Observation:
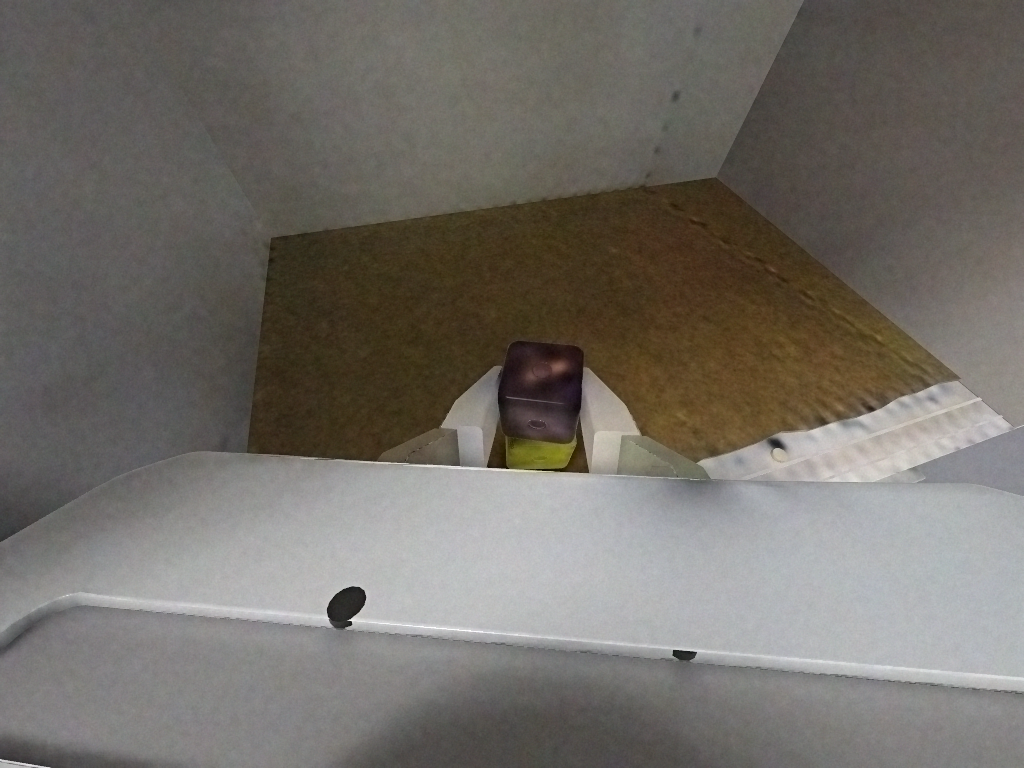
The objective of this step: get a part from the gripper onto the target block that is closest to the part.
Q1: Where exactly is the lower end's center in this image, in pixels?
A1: [540, 412]
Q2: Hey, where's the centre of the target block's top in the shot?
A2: [539, 414]
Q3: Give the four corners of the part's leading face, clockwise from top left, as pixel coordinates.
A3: [513, 382], [576, 389], [572, 446], [502, 438]
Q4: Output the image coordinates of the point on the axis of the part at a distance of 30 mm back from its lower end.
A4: [542, 377]
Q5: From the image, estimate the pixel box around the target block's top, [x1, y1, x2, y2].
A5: [506, 386, 576, 445]
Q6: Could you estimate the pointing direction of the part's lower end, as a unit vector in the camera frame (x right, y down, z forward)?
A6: [0.05, 0.59, 0.80]
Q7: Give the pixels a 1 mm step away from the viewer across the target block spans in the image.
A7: 1.7
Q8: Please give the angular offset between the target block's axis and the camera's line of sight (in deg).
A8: 29°
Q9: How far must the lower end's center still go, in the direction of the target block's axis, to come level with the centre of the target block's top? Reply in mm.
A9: 2.3 mm
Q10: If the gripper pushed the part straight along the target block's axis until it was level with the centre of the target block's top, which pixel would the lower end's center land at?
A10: [540, 414]
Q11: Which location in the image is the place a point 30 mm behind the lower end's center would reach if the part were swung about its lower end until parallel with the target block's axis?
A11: [546, 380]
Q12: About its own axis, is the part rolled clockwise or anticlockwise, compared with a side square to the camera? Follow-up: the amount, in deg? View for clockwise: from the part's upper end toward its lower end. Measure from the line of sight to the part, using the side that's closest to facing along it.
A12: Clockwise, 5°
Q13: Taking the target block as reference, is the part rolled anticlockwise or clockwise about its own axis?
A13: Clockwise
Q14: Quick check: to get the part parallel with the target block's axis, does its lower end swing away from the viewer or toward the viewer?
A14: Away
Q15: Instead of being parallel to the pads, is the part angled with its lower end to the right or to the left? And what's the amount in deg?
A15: Left, 1°
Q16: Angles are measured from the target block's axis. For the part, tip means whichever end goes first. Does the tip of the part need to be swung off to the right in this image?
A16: No.
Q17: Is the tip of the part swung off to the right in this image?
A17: Yes.
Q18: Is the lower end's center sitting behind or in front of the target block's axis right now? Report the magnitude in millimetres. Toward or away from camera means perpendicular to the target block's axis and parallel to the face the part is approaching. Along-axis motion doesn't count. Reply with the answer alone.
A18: Behind, 0.1 mm
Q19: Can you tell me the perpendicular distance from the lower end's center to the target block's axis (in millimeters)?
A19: 0.3 mm
